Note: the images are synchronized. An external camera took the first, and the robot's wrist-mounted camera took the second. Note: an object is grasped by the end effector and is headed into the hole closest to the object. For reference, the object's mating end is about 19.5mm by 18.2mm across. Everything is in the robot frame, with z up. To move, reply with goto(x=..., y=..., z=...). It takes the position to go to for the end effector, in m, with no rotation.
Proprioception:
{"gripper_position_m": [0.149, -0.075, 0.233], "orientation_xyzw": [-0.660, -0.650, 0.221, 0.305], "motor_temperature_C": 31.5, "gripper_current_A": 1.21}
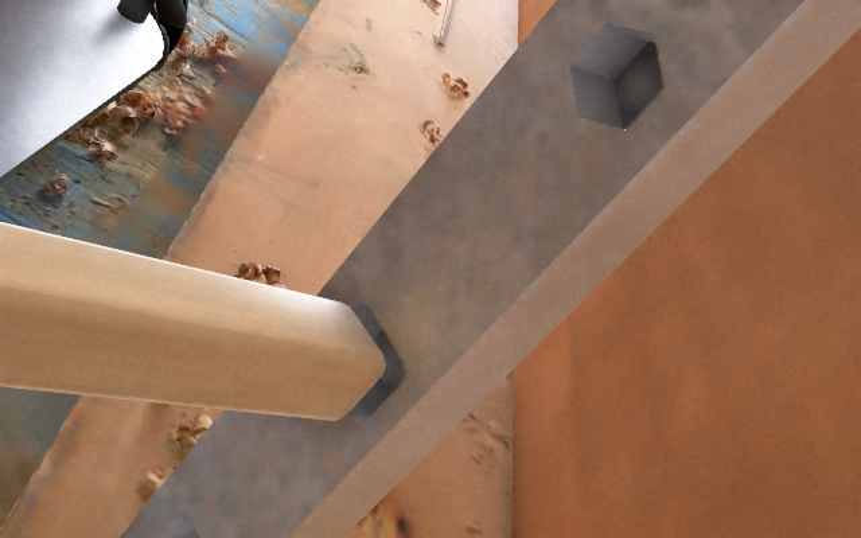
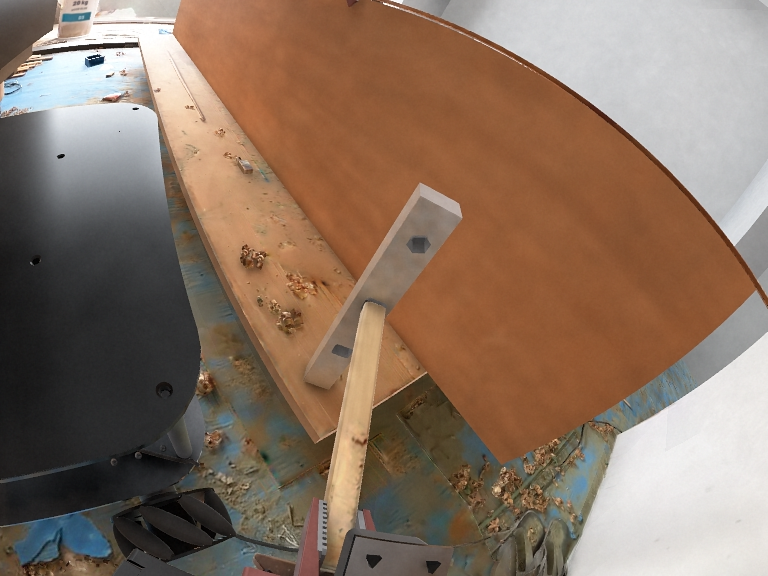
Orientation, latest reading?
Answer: [-0.660, -0.650, 0.221, 0.305]
